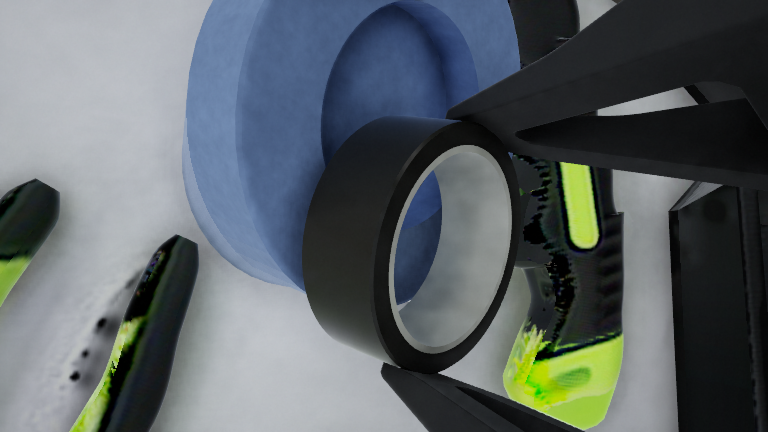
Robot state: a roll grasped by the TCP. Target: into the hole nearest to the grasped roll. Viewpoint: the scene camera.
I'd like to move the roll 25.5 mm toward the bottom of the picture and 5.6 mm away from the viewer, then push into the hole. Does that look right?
No. That move goes the wrong way. Swing the roll's tail end 2° toward the bottom of the picture and 4° toward the viewer, pivoting on its leading end. Move the roll 25.5 mm toward the top of the picture and 5.6 mm away from the viewer. Then push it straight in.
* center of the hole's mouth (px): (409,120)
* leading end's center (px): (388,233)
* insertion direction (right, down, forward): [-0.70, -0.20, 0.68]
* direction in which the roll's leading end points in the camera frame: [-0.75, -0.17, 0.63]
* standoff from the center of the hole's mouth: 6.5 mm
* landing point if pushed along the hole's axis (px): (367,227)
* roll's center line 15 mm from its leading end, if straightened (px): (441,250)
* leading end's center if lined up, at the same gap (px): (431,123)
